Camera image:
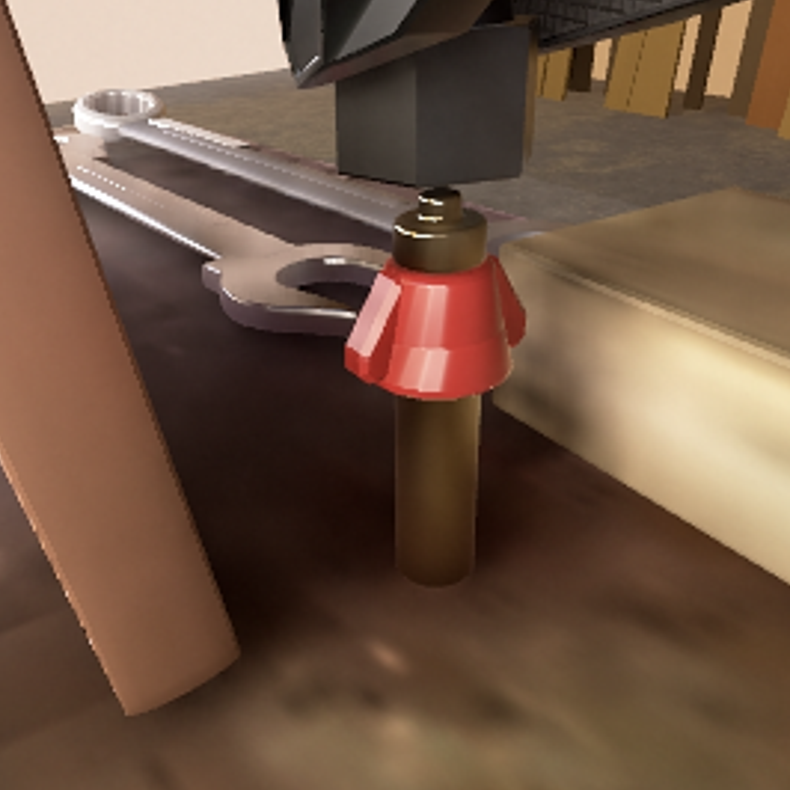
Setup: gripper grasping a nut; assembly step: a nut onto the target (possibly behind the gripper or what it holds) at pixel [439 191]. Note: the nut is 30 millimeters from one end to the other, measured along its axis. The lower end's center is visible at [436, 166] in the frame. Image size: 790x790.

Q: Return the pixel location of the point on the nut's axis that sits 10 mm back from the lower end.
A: [437, 78]

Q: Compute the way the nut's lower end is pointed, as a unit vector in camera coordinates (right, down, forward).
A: [0.05, 0.88, 0.48]

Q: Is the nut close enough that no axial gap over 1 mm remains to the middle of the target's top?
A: yes

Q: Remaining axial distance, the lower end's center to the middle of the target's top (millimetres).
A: 0.6 mm

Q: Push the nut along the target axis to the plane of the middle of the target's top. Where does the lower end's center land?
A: [436, 170]

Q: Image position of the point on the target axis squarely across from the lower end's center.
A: [440, 186]

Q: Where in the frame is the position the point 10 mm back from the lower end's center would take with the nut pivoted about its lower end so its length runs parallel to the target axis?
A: [437, 79]

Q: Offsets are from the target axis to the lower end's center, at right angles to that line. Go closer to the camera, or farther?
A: Closer.

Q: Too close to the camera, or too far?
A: Too far.
